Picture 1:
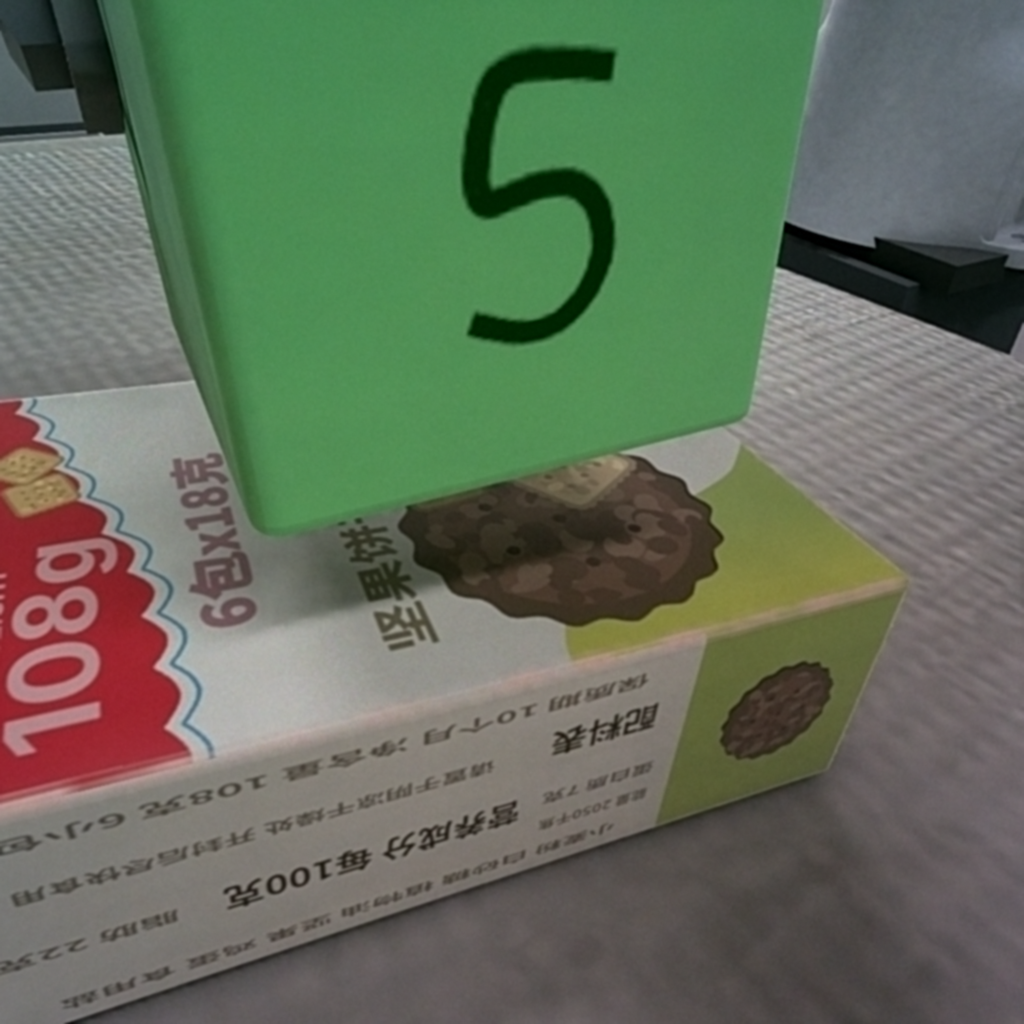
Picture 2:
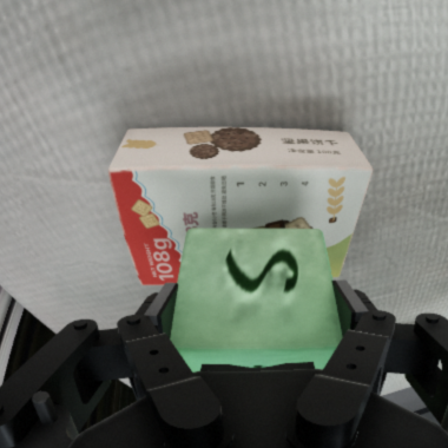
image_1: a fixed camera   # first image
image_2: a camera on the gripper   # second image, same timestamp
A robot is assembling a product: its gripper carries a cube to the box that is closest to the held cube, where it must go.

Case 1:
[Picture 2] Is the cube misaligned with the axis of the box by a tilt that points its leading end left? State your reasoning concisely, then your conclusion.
Leading end at (255, 269)
50 mm back along its center line: (257, 346)
If it were straight, that would be at (265, 346)
The difference has a component of 8.1 px left
At about 2.02 px/mm, that's 8.1 / 2.02 = 4.0 mm
Its back end leans asin(4.0 / 50) = 5° that way, so its leading end points right
Final answer: No
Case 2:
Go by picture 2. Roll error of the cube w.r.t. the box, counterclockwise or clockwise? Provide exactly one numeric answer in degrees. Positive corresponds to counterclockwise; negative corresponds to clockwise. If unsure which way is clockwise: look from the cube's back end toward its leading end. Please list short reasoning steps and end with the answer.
Across its leading end, its midline runs from (194, 269) to (316, 269)
Matched to the box, that would run from (194, 267) to (316, 270)
So it's rolled about 2° counterclockwise
Final answer: +2
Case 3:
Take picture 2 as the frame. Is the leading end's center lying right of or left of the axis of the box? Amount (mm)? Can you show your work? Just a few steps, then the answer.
Leading end at (255, 269), box at (242, 235)
Gap along the axis ≈ 23.6 mm
Pushed straight on, it lands at (252, 240)
Its miss has a component of 8.7 px right
Scale that way ≈ 1.6 px/mm
Offset = 8.7 / 1.6 = 5.4 mm
Final answer: 5.4 mm right
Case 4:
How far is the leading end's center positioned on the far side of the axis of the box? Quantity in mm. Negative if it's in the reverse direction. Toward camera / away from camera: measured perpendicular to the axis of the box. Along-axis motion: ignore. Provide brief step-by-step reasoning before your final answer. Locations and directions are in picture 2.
Picture 2: leading end at (255, 269), box at (242, 235)
Picture 1: leading end at (436, 372), box at (391, 484)
Let g be the gap along the axis, d the offset away from picture 2's camera, and s the offset to the right in picture 2
s ≈ 5.5 mm
In picture 2 it looks 20.7 mm out along the axis: 0.71 g + 0.71 d - 0.01 s = 20.7
In picture 1 it looks 17.9 mm out along the axis: 0.84 g - 0.51 d + 0.2 s = 17.9
Solving: g = 23.5 mm, d = 5.7 mm
Final answer: +5.7
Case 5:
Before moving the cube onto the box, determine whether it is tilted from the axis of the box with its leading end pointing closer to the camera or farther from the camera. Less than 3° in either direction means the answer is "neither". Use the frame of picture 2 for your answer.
neither
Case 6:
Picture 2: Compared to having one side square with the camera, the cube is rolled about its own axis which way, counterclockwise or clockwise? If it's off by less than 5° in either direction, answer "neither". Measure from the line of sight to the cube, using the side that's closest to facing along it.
neither
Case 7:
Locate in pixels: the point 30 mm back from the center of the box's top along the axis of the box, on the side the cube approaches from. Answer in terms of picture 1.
(390, 325)
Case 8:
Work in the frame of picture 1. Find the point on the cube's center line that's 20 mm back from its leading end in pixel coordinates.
(429, 248)
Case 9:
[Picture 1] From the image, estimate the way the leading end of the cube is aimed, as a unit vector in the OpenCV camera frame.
[0.00, 0.81, 0.59]
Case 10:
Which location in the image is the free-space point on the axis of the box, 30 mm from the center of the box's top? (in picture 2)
(246, 273)
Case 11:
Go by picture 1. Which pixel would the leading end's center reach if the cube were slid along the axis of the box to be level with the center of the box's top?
(433, 495)
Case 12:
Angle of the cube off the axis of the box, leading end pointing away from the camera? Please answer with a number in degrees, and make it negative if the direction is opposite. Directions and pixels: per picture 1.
+1
